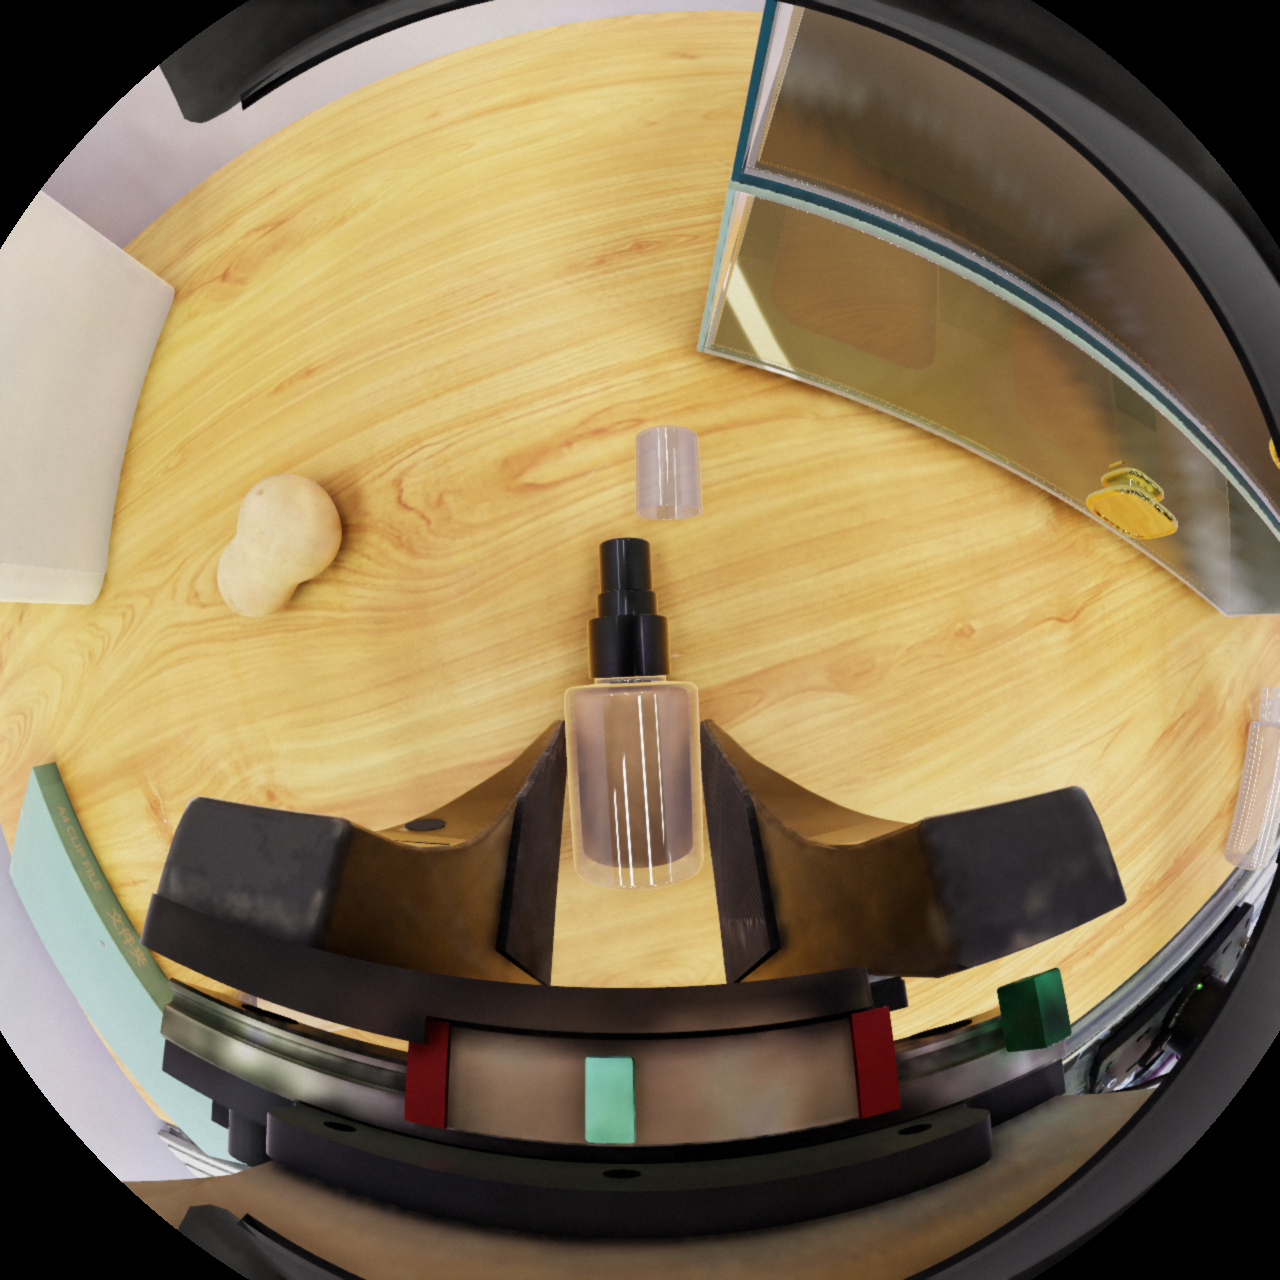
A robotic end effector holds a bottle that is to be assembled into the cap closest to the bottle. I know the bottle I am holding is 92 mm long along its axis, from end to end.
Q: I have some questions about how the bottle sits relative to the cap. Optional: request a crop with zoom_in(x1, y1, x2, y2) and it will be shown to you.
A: zoom_in(500, 420, 830, 750)
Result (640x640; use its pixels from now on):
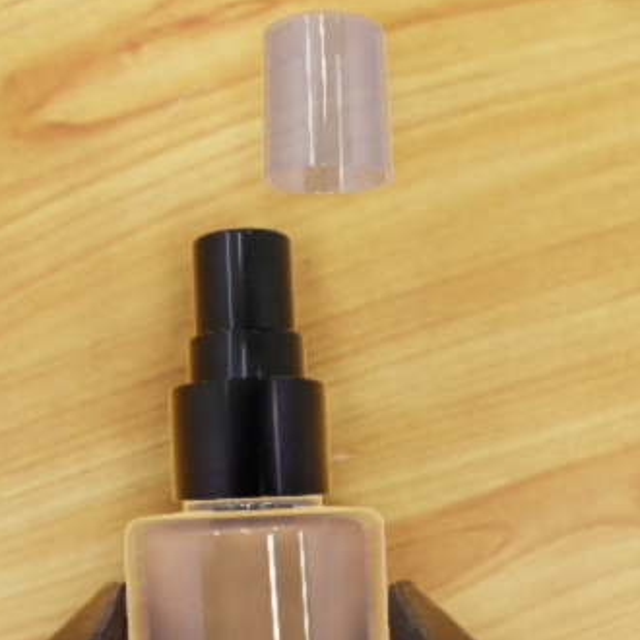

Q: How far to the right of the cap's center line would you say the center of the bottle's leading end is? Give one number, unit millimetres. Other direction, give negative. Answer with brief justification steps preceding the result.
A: Leading end at [241, 239], cap at [327, 180]
Gap along the axis ≈ 9.1 mm
Pushed straight in, it lands at [240, 178]
Its miss has a component of 86.9 px left
Scale that way ≈ 6.76 px/mm
Offset = 86.9 / 6.76 = 12.9 mm
Answer: -12.9

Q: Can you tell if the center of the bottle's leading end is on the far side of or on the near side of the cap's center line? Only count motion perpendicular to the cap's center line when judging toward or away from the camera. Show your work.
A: Leading end at [241, 239], cap at [327, 180]
Gap along the axis ≈ 9.1 mm
Pushed straight in, it lands at [240, 178]
Its miss has a component of 3.0 px to the near side
Scale that way ≈ 1.58 px/mm
Offset = 3.0 / 1.58 = 1.9 mm
Answer: Near side

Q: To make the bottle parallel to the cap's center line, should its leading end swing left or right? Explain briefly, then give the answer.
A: Leading end at [241, 239]
50 mm back along its center line: [256, 585]
If it were straight, that would be at [248, 582]
The difference has a component of 9.3 px right
At about 6.95 px/mm, that's 9.3 / 6.95 = 1.3 mm
Its tail end leans asin(1.3 / 50) = 1° that way, so its leading end points left
Answer: Right

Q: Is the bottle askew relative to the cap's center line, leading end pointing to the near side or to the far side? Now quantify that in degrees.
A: 5 degrees to the far side

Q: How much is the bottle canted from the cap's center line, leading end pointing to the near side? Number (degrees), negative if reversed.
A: -5

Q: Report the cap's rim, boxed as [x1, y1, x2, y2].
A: [268, 165, 387, 193]

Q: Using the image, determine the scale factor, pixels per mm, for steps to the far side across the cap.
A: 1.6

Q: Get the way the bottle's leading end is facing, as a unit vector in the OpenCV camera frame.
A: [-0.04, -1.00, 0.07]

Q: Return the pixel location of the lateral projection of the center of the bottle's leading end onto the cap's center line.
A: [329, 240]
